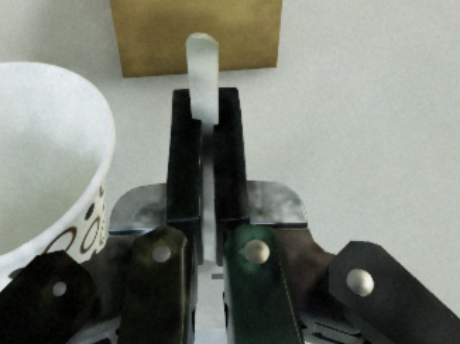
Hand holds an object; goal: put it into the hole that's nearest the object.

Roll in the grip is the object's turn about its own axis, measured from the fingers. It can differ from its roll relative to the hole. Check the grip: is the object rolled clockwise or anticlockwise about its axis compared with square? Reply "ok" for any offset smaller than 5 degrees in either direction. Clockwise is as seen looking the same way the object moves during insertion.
clockwise

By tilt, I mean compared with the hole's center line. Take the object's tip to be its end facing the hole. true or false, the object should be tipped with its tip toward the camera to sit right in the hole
true

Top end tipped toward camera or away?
toward

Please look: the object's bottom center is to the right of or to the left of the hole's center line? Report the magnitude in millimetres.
left, 4 mm

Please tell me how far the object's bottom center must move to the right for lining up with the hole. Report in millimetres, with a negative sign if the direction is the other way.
4

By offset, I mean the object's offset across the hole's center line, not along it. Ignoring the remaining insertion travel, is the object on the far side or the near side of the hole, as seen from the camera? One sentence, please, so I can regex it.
It is on the far side.

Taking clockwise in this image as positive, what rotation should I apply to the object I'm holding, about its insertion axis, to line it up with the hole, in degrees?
-15°

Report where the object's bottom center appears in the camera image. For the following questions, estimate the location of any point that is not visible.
x=211, y=259

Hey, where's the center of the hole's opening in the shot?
x=220, y=276

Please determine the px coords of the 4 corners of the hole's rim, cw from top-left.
x=211, y=274, x=229, y=273, x=230, y=278, x=211, y=279

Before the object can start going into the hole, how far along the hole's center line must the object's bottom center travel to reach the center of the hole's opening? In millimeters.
1 mm

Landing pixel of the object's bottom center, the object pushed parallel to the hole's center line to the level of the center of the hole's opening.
x=211, y=260

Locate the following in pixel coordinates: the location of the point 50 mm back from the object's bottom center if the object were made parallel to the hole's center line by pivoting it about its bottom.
x=209, y=186
